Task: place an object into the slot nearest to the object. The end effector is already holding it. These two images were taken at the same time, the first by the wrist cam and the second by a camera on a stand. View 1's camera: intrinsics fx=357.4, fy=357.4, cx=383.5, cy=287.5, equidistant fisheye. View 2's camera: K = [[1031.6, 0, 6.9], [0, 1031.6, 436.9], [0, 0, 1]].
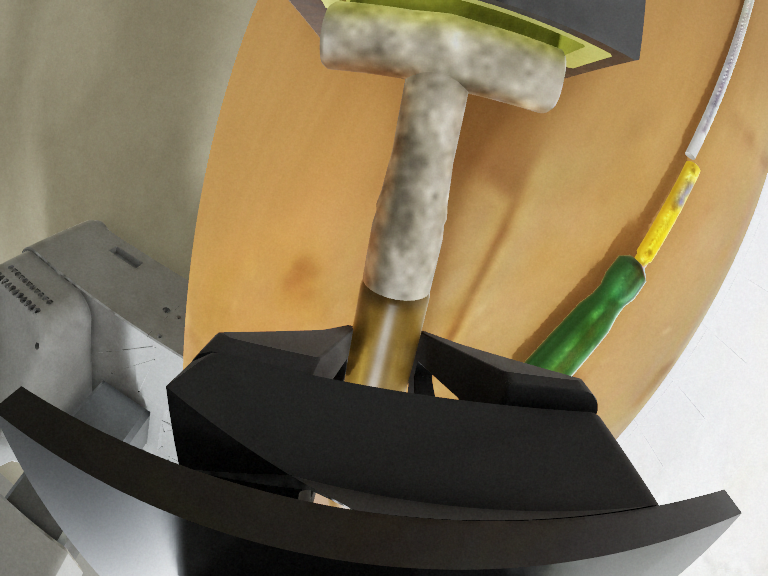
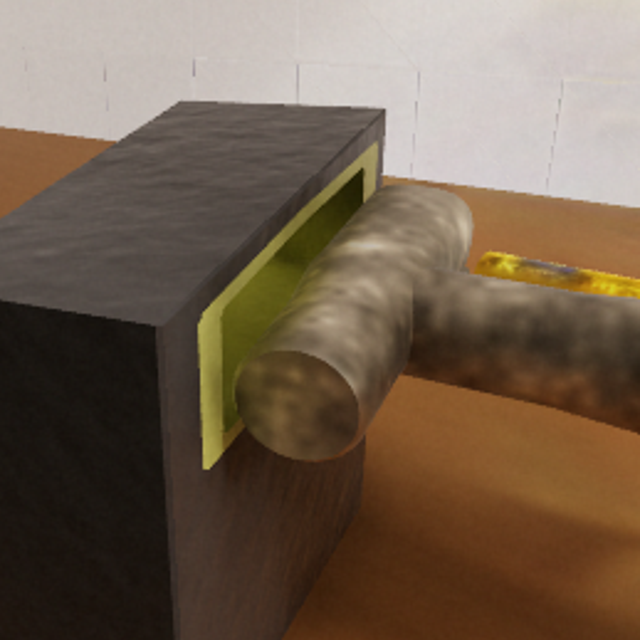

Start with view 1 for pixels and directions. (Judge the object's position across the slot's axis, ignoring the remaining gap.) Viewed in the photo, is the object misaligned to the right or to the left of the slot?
Left
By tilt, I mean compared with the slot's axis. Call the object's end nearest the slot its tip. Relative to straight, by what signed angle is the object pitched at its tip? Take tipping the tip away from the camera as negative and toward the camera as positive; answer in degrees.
+4°
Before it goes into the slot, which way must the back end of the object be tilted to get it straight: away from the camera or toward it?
The back end must be tilted 4° toward the camera.
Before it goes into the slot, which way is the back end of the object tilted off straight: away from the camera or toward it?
The back end is tilted 4° away from the camera.
